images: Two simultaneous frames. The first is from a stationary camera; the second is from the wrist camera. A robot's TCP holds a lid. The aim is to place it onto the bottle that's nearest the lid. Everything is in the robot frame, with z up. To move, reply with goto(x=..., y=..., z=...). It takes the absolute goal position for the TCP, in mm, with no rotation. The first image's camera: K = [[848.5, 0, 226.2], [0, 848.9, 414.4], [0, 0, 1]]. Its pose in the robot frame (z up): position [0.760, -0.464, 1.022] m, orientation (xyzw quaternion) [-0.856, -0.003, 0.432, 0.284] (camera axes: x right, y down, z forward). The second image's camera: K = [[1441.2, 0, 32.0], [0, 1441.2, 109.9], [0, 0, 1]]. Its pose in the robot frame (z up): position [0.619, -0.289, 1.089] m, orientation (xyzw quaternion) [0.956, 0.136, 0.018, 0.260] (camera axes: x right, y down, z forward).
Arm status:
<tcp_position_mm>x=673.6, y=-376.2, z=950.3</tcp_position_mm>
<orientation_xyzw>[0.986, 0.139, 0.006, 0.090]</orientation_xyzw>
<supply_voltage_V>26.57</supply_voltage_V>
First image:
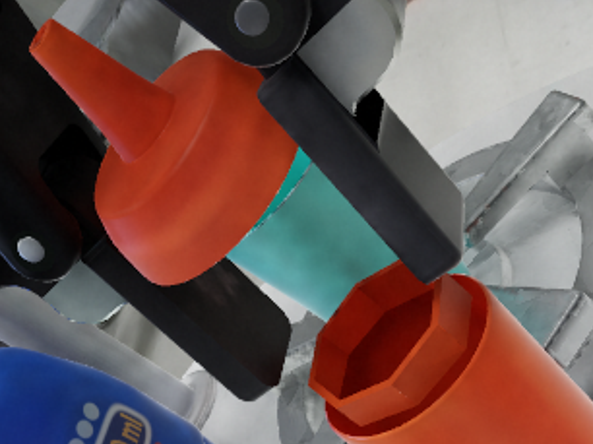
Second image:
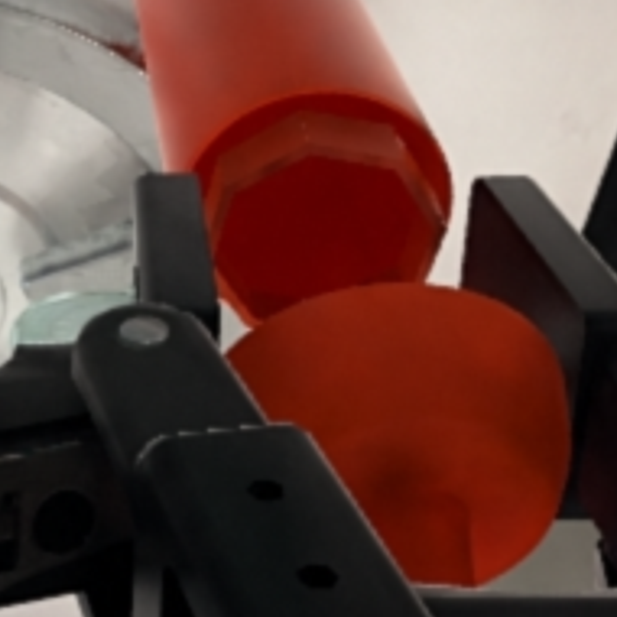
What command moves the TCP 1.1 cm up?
goto(x=673.6, y=-376.2, z=961.3)
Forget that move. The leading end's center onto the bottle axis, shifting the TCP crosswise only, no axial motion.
goto(x=675.1, y=-381.2, z=950.3)
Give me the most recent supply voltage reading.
26.57 V
